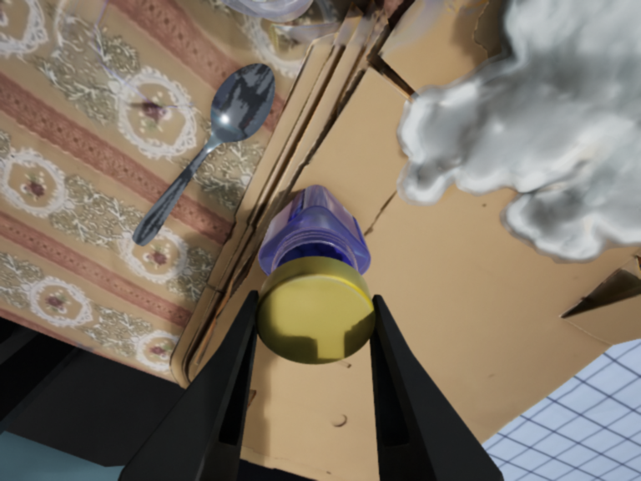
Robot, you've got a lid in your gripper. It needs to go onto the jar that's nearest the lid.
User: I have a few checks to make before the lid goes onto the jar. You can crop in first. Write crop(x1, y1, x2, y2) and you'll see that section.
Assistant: crop(220, 200, 420, 400)
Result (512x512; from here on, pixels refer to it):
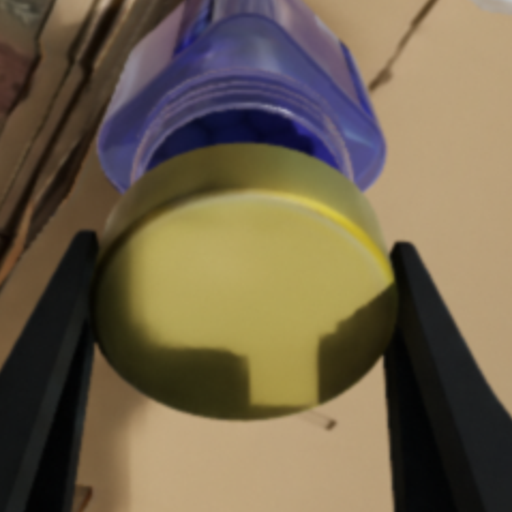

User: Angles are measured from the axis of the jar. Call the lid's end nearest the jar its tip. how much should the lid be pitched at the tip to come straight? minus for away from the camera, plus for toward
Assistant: -4°

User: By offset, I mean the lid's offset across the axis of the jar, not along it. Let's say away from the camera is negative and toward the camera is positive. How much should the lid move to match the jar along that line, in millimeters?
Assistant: -2.1 mm
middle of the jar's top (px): (242, 202)
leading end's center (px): (243, 262)
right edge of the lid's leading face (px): (384, 262)
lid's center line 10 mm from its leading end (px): (243, 298)
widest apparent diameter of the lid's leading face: 283 px
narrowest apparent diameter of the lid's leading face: 220 px
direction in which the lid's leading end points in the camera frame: [-0.02, -0.48, 0.88]
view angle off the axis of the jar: 33°
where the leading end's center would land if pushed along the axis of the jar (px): (243, 194)
